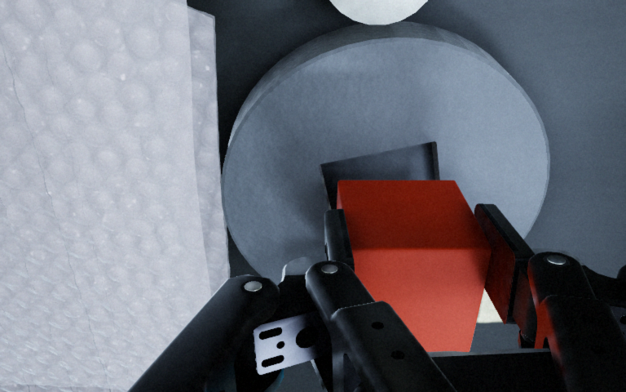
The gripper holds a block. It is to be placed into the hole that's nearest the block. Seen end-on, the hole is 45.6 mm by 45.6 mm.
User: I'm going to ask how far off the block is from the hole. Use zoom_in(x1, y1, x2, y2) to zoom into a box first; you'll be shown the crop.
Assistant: zoom_in(250, 130, 510, 390)
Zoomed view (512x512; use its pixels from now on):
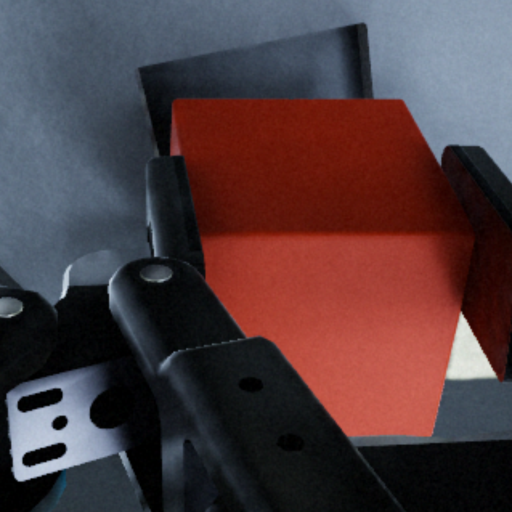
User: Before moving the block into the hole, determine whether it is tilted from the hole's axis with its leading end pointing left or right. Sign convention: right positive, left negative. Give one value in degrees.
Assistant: -1
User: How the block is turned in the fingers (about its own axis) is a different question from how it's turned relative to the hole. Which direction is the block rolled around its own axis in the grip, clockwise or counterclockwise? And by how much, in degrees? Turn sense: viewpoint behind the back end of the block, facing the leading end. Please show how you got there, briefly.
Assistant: Across its leading end, its midline runs from [168, 194] to [387, 193]
Square in the fingers, that would run from [167, 198] to [387, 189]
So it's rolled about 2° clockwise
So: clockwise, 2°
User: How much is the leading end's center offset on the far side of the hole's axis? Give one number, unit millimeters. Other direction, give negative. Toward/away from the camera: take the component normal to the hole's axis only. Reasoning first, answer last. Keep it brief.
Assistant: Leading end at [278, 194], hole at [264, 139]
Gap along the axis ≈ 11.9 mm
Pushed straight in, it lands at [269, 159]
Its miss has a component of 19.9 px farther from the camera
Scale that way ≈ 3.9 px/mm
Offset = 19.9 / 3.9 = 5.1 mm
So: 5.1
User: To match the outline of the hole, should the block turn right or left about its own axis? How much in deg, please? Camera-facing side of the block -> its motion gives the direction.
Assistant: left, 13°
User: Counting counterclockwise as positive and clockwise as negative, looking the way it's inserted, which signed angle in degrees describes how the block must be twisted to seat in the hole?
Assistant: 13°
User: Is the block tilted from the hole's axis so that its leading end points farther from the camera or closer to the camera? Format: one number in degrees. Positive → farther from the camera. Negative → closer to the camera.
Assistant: 4
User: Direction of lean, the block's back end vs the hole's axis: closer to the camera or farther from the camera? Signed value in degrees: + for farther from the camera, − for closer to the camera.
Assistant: -4
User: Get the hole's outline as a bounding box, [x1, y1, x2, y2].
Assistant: [133, 21, 383, 242]
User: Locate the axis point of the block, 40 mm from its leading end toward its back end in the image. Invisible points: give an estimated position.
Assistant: [316, 329]
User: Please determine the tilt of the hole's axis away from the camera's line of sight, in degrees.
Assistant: 36°
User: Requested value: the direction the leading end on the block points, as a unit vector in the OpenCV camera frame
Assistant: [-0.03, -0.50, 0.86]
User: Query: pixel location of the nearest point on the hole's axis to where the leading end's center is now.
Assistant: [273, 174]
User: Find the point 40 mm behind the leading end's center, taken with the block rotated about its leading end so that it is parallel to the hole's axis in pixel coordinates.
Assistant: [314, 341]
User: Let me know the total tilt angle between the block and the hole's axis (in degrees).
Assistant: 4°
